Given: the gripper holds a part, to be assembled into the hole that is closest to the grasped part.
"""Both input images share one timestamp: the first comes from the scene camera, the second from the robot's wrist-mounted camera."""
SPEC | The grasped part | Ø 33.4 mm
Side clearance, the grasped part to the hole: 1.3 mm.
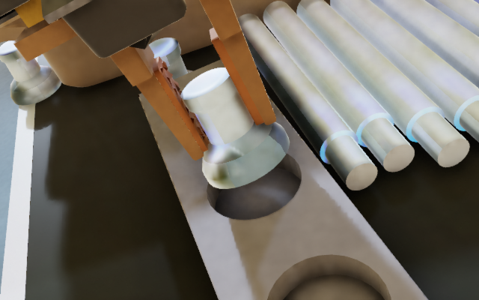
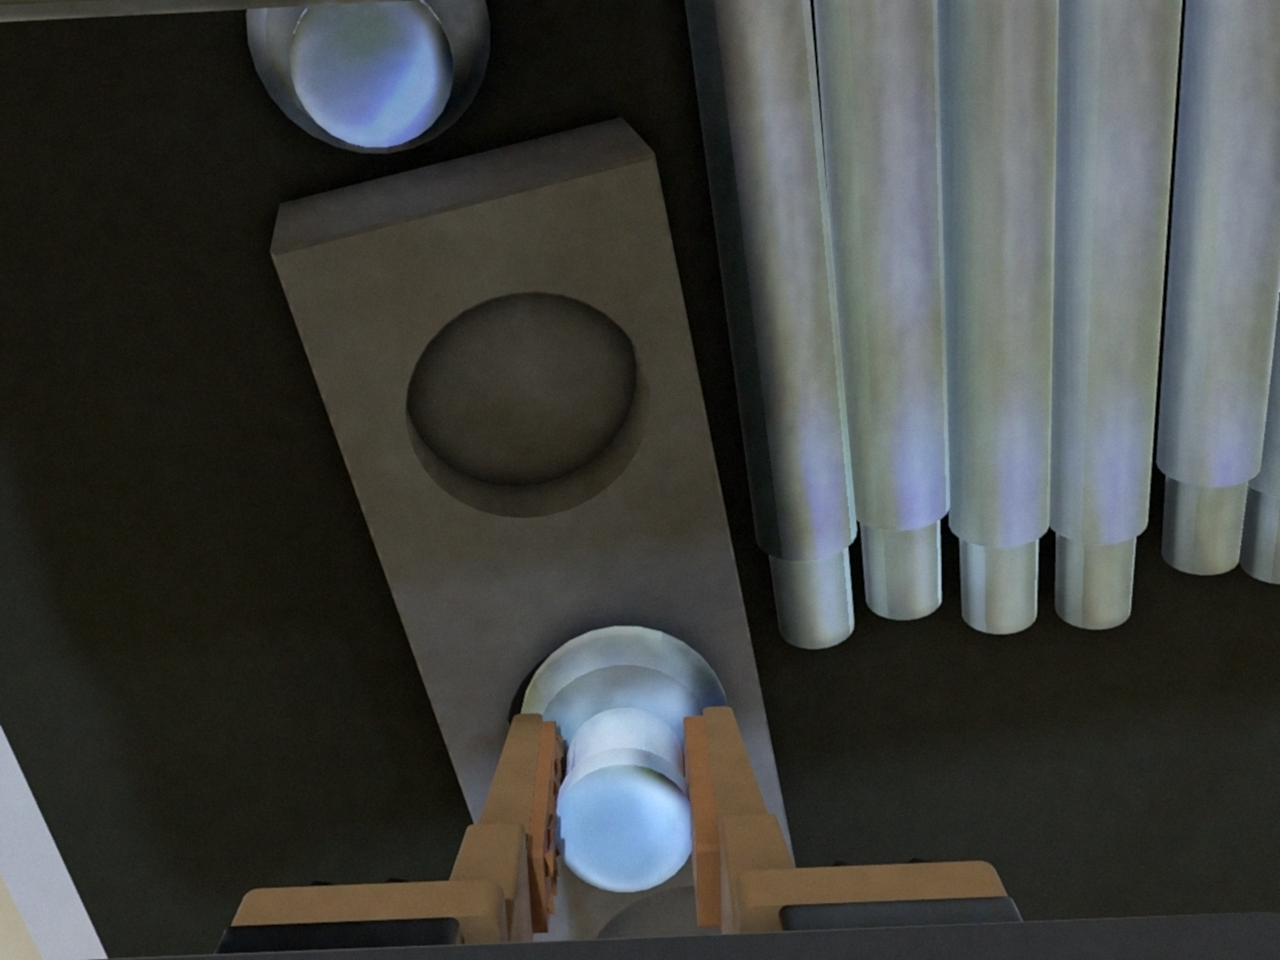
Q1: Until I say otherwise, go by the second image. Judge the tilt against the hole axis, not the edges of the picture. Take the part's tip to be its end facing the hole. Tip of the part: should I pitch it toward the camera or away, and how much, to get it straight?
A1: Toward, 14.4°
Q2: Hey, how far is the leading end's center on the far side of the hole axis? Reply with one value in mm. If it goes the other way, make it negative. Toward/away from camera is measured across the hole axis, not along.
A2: -4.6
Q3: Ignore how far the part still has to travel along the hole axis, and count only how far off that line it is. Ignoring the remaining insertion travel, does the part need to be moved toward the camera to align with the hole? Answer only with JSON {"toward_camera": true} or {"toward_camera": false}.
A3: {"toward_camera": false}
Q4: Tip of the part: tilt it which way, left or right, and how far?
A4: 7.3° to the left
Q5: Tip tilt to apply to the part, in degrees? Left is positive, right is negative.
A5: +7.3°
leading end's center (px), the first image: [247, 158]
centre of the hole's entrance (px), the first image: [253, 181]
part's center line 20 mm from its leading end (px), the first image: [222, 114]
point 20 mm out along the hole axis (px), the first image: [239, 142]
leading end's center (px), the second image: [625, 723]
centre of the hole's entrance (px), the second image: [614, 719]
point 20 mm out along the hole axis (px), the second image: [636, 798]
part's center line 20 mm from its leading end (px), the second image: [625, 783]
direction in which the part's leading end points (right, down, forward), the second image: [-0.01, -0.25, 0.97]
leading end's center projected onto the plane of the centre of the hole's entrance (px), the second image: [616, 695]
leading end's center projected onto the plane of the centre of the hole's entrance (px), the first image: [252, 172]
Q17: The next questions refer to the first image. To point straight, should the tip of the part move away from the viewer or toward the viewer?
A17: away
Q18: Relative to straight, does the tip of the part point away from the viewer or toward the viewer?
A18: toward
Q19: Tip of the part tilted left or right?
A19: Right
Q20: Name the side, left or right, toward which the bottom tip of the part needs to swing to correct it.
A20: left
